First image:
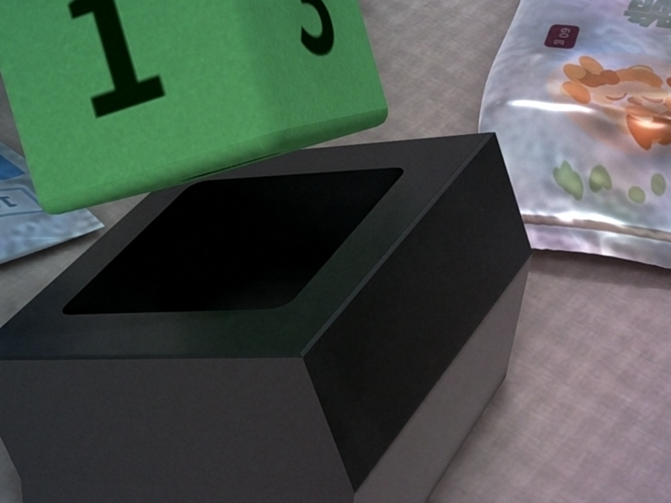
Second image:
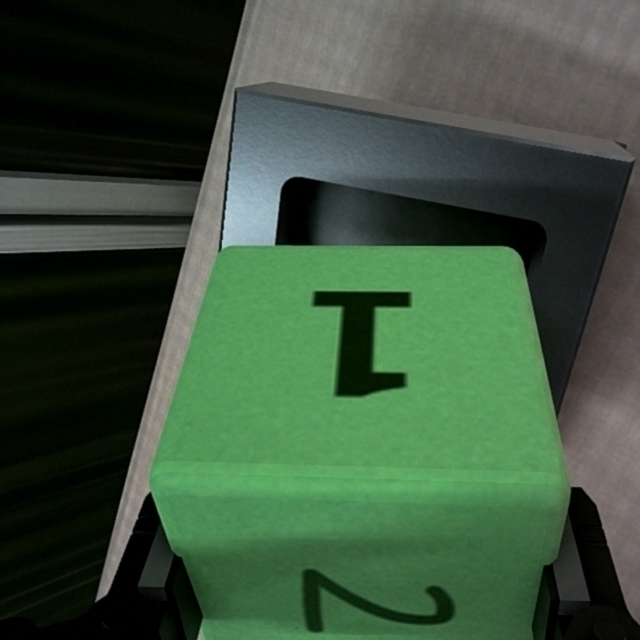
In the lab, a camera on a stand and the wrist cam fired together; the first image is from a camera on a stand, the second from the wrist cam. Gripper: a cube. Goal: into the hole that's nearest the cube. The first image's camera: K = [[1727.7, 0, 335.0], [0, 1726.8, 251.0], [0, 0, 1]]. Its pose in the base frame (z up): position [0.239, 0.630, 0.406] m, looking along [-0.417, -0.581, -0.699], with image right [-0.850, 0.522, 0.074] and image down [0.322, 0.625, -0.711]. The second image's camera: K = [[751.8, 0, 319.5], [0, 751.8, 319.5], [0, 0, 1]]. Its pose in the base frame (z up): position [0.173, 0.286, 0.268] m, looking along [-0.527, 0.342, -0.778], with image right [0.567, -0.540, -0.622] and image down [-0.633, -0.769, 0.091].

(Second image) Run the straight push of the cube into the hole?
Not yet. Tilt the cube's tail end 12° to the left and 18° toward the viewer, pivoting on its leading end. Turn it 9° clockwise, as seen from its tail end. Move the cube 3 mm to the right and 2 mm toward the viewer. Then push it straight in.
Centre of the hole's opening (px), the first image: (234, 238)
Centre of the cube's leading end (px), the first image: (222, 169)
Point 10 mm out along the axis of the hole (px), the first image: (222, 205)
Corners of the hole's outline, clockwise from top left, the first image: (49, 315), (194, 181), (415, 163), (284, 308)
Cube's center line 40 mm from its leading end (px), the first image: (180, 20)
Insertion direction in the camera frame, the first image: [0.31, 0.86, 0.40]
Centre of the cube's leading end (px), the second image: (371, 350)
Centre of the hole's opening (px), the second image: (393, 322)
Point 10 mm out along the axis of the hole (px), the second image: (389, 334)
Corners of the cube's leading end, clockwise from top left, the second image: (220, 242), (527, 243), (496, 439), (251, 433)
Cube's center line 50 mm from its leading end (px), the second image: (365, 509)
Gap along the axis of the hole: 20 mm
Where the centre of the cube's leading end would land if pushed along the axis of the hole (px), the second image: (380, 325)
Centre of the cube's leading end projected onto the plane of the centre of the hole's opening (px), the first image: (248, 234)
